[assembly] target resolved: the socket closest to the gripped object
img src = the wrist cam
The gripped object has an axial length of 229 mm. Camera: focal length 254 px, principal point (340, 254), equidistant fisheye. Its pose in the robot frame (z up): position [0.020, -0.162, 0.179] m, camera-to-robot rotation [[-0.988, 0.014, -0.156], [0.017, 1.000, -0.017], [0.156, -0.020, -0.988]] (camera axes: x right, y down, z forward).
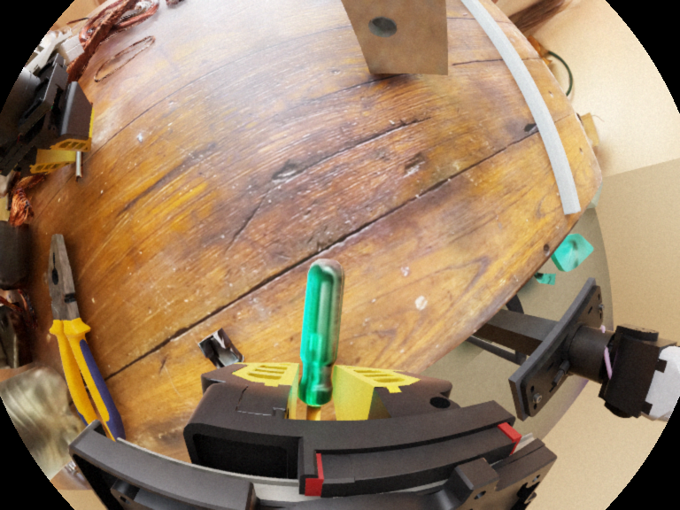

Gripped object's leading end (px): (328, 259)
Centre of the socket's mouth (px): (382, 27)
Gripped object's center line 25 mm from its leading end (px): (322, 309)
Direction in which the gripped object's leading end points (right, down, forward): [0.10, -0.98, 0.17]
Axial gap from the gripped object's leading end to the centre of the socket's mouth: 172 mm
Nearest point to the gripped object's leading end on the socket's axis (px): (336, 260)
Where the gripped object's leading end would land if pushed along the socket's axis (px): (376, 30)
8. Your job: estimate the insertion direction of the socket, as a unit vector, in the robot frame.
[-0.21, -0.98, 0.00]
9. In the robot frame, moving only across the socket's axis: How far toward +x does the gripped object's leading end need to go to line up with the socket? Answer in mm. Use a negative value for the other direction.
-3
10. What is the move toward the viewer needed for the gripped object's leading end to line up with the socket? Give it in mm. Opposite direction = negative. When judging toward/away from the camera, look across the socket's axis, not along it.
5
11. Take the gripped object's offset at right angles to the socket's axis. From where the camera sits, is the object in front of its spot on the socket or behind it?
behind
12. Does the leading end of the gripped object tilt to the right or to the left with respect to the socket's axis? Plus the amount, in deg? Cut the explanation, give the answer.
5 deg left
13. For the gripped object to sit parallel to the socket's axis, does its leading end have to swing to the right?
Yes
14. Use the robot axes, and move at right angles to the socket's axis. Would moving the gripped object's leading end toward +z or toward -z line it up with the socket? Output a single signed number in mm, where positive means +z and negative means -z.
6
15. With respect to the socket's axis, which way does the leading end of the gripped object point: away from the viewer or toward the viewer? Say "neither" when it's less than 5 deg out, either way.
Away
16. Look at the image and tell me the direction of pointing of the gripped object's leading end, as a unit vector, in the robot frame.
[-0.14, -0.98, -0.13]
